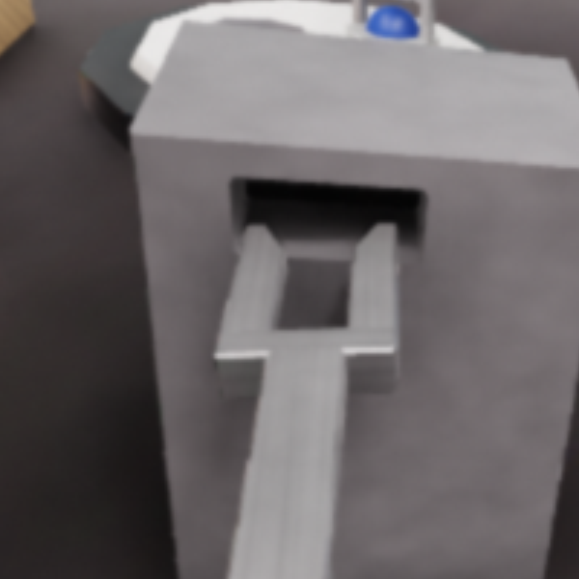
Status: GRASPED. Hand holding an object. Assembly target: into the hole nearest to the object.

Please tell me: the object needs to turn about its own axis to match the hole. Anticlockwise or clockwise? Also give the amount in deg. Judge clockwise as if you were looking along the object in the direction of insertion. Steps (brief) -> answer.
Across its leading end, its midline runs from (248,243) to (397,240)
Matched to the hole, that would run from (247,237) to (397,246)
So it's rolled about 5° anticlockwise
Answer: 5° clockwise
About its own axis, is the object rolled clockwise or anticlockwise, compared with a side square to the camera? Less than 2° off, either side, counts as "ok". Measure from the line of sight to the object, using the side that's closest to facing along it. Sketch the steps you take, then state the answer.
Across its leading end, its midline runs from (248,243) to (397,240)
Square to the camera, that would run from (247,230) to (397,252)
So it's rolled about 11° anticlockwise
Answer: Anticlockwise
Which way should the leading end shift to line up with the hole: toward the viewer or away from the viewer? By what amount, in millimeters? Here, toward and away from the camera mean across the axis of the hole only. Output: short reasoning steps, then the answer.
Leading end at (324,241), hole at (330,222)
Gap along the axis ≈ 0.7 mm
Pushed straight in, it lands at (324,238)
Its miss has a component of 16.7 px away from the viewer
Scale that way ≈ 9.17 px/mm
Offset = 16.7 / 9.17 = 1.8 mm
Answer: 1.8 mm toward
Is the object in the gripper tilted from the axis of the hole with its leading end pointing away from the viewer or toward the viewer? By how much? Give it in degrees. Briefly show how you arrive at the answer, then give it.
Leading end at (324,241)
30 mm back along its center line: (300,436)
If it were straight, that would be at (307,435)
The difference has a component of 1.5 px away from the viewer
At about 10.61 px/mm, that's 1.5 / 10.61 = 0.1 mm
Its back end leans asin(0.1 / 30) = 0° that way
Answer: 0°
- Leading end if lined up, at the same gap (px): (330,225)
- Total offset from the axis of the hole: 1.9 mm
